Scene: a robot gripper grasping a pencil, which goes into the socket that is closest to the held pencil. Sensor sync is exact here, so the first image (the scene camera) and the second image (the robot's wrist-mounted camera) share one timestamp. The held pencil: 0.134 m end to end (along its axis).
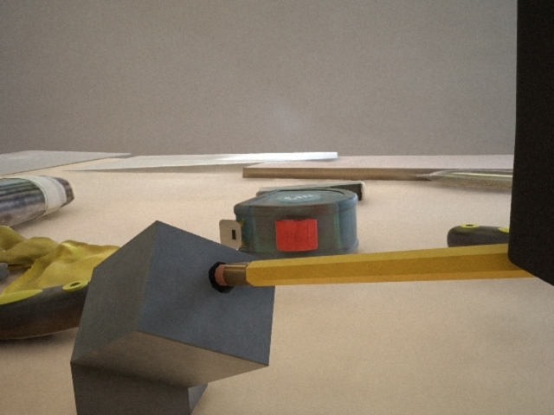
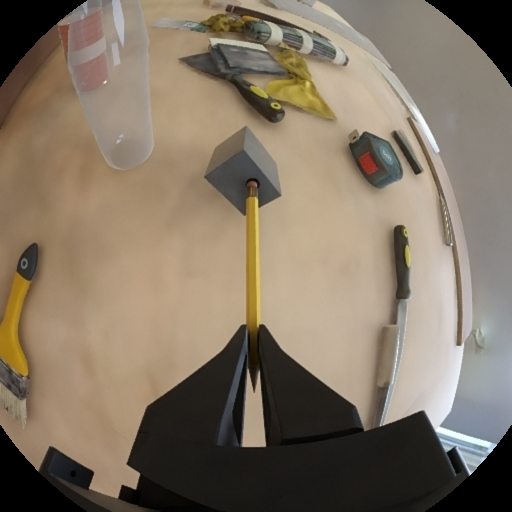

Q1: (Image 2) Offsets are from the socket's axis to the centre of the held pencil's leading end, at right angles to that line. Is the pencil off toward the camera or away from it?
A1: toward

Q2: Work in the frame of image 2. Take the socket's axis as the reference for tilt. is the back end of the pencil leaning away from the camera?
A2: yes
